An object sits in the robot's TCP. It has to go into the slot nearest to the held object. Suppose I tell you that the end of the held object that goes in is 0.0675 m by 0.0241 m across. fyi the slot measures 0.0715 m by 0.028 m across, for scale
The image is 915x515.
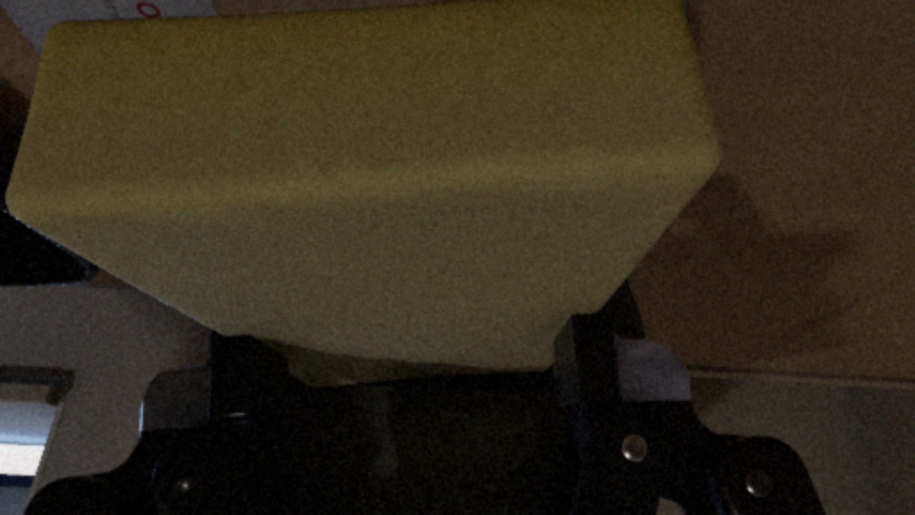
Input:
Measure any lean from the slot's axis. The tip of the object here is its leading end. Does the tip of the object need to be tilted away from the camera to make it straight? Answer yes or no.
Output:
no
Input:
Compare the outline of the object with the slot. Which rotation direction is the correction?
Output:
Clockwise
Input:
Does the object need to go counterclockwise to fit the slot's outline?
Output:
No
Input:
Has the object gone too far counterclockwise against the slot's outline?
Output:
Yes
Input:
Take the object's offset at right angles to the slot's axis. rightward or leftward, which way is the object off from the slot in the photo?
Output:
leftward
